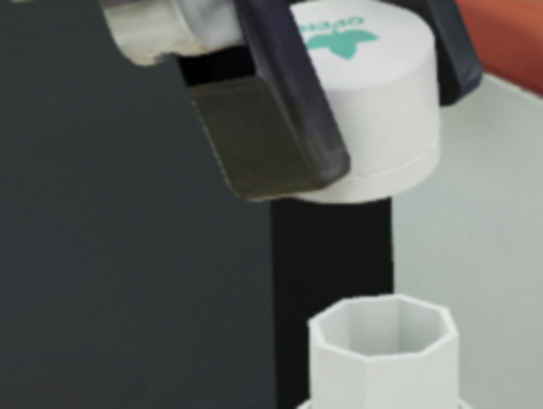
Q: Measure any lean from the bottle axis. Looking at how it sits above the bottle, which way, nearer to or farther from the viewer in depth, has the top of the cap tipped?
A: Toward the viewer
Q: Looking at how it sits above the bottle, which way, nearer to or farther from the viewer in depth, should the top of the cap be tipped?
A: Away from the viewer
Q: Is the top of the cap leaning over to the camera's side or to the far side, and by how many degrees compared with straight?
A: To the camera's side, 7 degrees.
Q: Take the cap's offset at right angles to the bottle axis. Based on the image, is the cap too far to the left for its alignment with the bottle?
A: Yes
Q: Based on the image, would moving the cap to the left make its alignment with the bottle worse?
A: Yes
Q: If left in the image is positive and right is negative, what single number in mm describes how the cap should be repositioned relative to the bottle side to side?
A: -5.6 mm
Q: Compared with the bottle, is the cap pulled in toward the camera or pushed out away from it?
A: Pulled in
